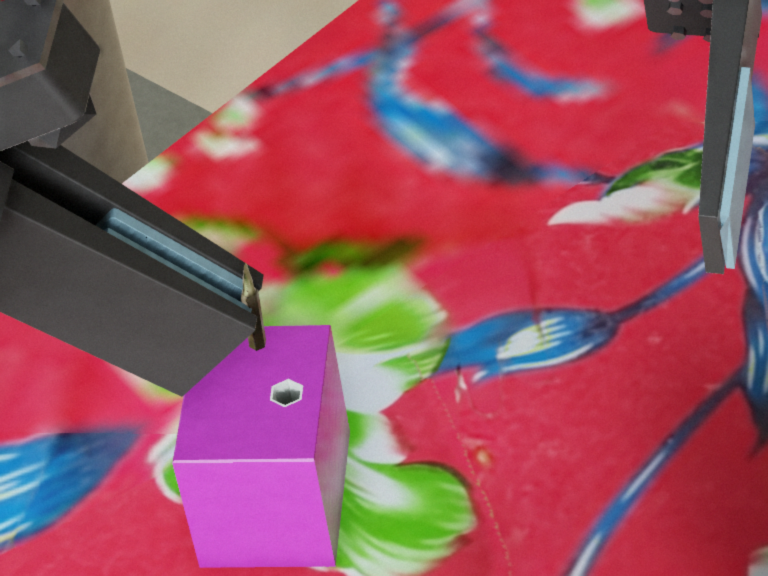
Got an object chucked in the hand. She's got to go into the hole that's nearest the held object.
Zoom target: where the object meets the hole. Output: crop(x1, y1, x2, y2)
crop(210, 250, 440, 480)
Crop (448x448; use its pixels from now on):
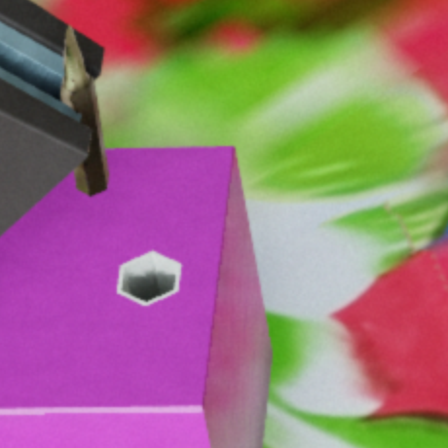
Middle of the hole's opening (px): [149, 278]
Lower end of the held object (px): [93, 183]
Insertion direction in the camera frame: [0.11, 0.69, 0.72]
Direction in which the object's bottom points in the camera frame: [0.08, 0.70, 0.71]
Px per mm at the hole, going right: 8.4
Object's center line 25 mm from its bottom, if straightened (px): [61, 35]
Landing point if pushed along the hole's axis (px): [114, 281]
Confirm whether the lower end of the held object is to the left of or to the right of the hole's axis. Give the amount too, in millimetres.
Left, 4.1 mm
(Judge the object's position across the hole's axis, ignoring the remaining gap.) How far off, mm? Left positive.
4.1 mm
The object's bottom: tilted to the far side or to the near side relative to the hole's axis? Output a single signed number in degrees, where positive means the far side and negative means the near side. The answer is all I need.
-0.3
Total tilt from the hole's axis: 1.9°
